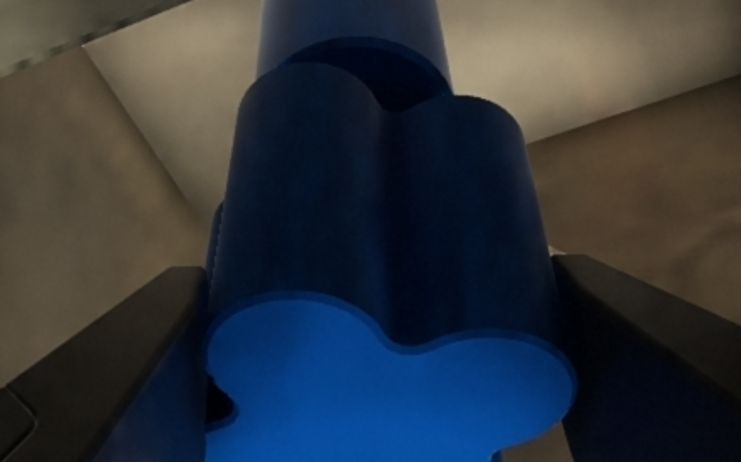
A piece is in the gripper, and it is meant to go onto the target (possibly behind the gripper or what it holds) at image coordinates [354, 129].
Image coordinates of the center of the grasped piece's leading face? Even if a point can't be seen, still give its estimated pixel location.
(362, 191)

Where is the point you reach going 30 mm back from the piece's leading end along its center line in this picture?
(364, 366)

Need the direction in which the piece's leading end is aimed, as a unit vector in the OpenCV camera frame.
[0.04, -0.64, 0.77]

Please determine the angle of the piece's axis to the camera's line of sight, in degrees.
39 degrees

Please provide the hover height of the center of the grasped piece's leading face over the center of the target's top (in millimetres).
13.2 mm

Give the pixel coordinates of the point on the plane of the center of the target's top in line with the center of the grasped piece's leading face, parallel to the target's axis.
(358, 132)

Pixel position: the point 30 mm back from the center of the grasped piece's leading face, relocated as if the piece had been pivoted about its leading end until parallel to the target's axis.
(372, 368)

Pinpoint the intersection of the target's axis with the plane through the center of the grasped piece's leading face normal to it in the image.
(357, 188)

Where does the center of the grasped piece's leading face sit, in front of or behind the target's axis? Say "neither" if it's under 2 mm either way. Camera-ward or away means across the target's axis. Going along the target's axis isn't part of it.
neither

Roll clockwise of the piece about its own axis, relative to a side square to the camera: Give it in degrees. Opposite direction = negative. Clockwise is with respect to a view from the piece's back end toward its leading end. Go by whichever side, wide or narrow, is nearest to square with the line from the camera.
16

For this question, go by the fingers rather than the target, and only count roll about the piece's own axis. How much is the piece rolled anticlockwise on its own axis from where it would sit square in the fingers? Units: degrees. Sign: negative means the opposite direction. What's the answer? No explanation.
-14

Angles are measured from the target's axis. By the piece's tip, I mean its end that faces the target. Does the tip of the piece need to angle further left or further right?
Further left

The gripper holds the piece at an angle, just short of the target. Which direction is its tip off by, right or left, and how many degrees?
Right, 2 degrees
